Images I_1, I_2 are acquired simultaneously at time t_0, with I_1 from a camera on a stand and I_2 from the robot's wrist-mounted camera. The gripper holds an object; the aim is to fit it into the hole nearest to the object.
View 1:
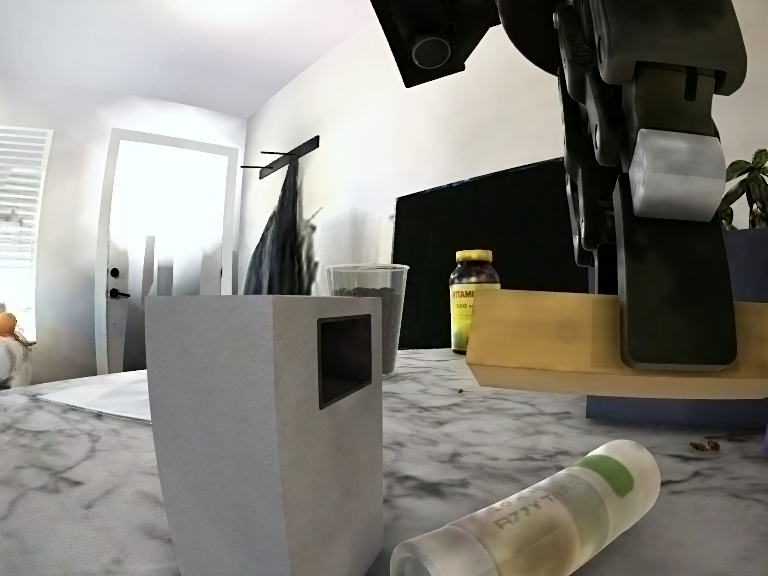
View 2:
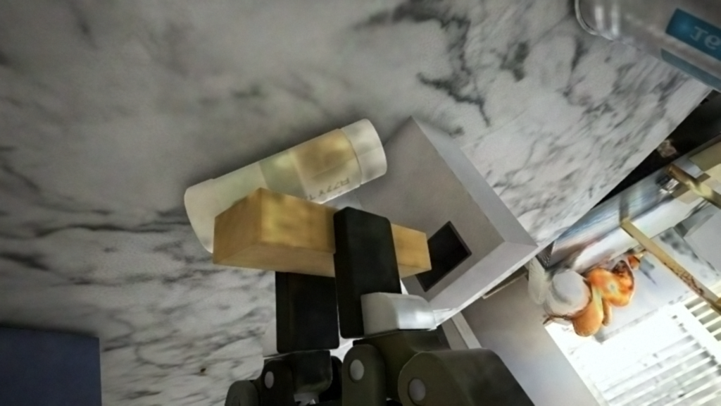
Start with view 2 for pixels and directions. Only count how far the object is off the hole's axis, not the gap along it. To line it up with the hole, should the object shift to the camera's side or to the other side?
the other side
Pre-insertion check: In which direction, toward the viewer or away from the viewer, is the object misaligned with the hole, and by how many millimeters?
Toward the viewer, 4.3 mm
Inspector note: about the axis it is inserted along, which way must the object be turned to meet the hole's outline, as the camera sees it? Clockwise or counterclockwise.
counterclockwise
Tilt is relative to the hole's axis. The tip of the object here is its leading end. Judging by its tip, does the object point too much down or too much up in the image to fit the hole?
down
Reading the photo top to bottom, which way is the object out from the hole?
Toward the bottom
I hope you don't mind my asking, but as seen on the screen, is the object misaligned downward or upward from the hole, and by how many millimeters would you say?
Downward, 1.8 mm
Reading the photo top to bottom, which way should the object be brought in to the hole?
Toward the top
